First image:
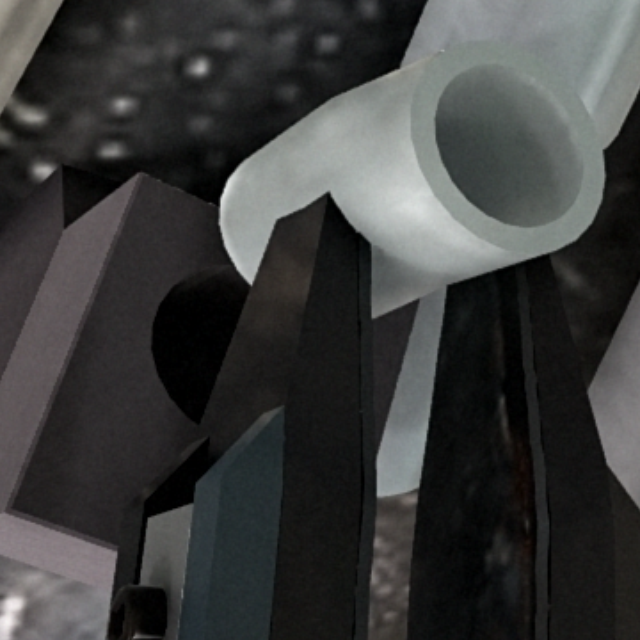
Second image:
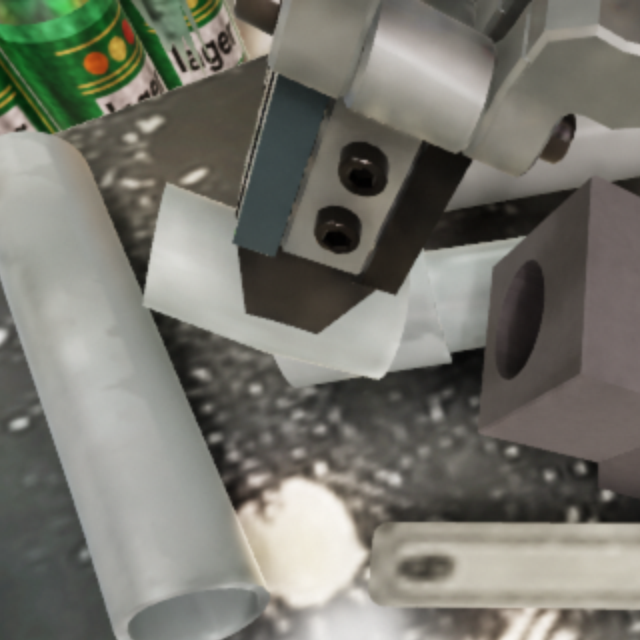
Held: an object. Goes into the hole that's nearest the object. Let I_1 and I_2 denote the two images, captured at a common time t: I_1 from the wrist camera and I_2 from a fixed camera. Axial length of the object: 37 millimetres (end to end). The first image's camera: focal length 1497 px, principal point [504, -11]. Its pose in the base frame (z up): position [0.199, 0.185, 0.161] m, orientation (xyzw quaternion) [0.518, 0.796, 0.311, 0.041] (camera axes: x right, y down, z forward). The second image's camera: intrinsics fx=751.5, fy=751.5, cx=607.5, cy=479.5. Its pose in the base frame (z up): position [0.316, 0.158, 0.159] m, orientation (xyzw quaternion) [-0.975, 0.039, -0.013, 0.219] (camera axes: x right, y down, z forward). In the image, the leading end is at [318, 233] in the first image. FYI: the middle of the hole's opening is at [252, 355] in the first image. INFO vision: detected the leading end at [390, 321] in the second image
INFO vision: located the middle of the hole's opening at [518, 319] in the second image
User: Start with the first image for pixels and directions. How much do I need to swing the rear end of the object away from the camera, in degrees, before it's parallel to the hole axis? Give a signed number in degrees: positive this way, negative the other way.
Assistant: 0.7
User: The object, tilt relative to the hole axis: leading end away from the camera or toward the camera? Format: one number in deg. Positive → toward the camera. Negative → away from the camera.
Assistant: -0.7
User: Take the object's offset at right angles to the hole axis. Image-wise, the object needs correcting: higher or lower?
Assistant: Lower
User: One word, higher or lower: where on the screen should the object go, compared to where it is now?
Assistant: lower
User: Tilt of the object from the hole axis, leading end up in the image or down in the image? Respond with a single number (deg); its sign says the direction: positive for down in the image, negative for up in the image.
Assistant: -1.4
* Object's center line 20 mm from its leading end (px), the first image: [413, 189]
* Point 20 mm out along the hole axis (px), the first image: [330, 322]
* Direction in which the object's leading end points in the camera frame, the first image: [-0.52, 0.33, 0.79]
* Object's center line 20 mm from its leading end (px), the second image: [272, 282]
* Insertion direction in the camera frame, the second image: [0.81, 0.19, 0.55]
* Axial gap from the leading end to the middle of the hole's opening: 21.8 mm
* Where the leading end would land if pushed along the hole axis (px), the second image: [499, 355]
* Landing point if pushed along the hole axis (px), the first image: [234, 277]
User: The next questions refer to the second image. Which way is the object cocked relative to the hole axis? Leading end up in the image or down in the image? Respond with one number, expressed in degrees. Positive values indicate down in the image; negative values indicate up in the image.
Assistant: 1.1
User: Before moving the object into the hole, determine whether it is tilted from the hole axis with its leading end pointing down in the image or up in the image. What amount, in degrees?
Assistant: 1.1° down
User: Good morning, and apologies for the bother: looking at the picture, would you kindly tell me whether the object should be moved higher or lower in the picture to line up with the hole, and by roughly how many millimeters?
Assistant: Higher, by 7.6 mm
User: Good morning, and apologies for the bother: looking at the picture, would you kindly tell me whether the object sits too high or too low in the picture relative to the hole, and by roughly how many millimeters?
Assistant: Too low, by 7.6 mm
